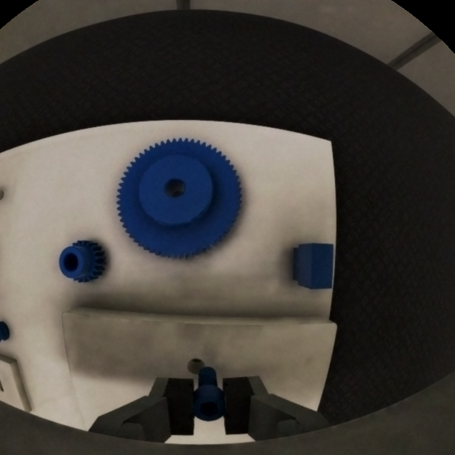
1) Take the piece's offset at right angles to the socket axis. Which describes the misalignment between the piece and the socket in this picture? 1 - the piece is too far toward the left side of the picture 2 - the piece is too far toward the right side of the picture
2
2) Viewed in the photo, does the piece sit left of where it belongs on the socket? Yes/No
No
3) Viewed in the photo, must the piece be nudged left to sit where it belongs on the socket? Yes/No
Yes
